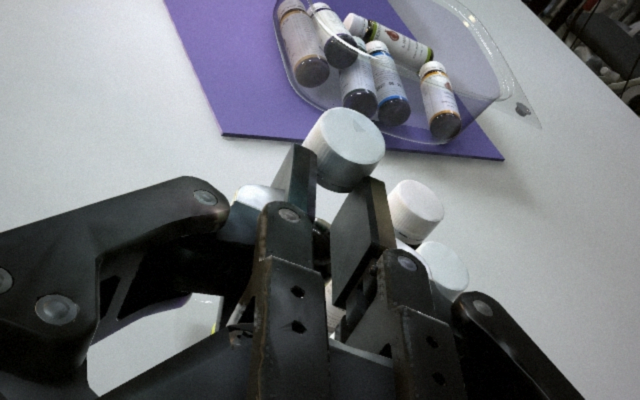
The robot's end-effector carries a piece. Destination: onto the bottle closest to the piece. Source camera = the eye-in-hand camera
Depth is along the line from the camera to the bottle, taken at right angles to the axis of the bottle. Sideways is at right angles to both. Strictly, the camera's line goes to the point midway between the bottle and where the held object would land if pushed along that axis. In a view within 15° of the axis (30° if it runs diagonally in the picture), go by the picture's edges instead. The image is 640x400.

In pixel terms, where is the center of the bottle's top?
[320, 235]
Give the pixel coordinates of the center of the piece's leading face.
[332, 163]
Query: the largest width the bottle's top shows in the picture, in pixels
49 px
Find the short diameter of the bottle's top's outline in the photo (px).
31 px
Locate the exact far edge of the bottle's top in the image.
[329, 223]
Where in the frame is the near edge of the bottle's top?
[311, 249]
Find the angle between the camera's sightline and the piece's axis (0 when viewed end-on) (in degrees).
47.4 degrees
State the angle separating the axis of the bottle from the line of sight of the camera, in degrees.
50.8 degrees
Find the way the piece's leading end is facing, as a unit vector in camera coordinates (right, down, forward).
[-0.42, 0.56, 0.72]
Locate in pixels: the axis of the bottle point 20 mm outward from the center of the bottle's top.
[351, 195]
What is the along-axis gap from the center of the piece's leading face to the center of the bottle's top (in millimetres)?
27 mm
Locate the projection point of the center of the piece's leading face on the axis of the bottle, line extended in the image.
[363, 180]
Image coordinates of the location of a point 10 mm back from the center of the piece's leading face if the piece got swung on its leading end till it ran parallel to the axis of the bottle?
[349, 140]
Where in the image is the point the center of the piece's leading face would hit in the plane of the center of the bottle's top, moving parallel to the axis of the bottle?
[291, 221]
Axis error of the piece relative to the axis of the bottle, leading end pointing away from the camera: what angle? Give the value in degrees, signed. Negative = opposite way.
+9.3
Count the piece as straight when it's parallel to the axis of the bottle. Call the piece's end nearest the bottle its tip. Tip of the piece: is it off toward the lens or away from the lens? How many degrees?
Away from the lens, 9.3°
